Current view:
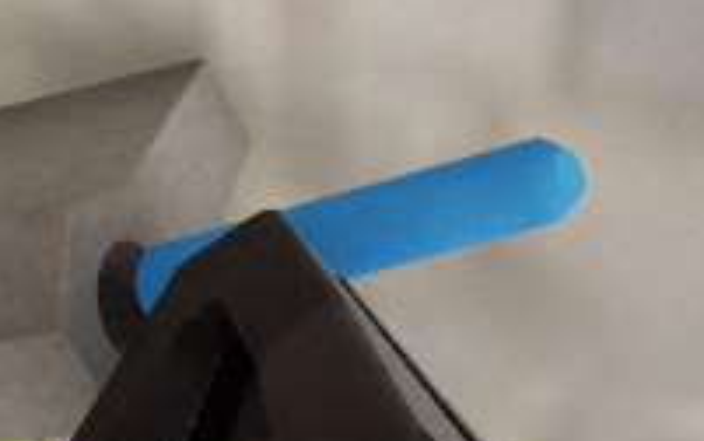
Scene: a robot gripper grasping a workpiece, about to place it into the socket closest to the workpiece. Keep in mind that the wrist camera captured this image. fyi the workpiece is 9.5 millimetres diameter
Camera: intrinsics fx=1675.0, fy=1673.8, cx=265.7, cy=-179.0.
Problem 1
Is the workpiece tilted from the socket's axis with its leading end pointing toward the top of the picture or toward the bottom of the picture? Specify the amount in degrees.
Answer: down, 4°
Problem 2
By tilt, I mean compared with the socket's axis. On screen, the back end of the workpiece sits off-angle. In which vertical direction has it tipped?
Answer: Up
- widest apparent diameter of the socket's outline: 121 px
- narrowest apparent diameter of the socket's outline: 66 px
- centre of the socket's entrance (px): (132, 299)
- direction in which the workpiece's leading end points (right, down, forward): [-0.75, 0.35, 0.56]
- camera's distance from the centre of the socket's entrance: 20.2 cm
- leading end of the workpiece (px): (159, 287)
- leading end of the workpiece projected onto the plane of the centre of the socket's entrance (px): (146, 290)
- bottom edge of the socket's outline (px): (140, 360)
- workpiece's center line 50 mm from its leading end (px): (517, 188)
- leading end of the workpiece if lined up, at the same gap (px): (145, 297)
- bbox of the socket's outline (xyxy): [97, 240, 165, 360]
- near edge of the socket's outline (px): (97, 305)
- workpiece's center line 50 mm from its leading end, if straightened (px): (559, 217)
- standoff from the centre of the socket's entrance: 2 mm
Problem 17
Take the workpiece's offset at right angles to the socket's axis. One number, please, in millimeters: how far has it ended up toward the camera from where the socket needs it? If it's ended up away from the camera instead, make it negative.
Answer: -3 mm
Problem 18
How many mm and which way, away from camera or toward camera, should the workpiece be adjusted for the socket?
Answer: 3 mm toward the camera.
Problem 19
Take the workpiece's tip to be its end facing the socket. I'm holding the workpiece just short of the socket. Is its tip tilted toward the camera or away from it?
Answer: Away from the camera.
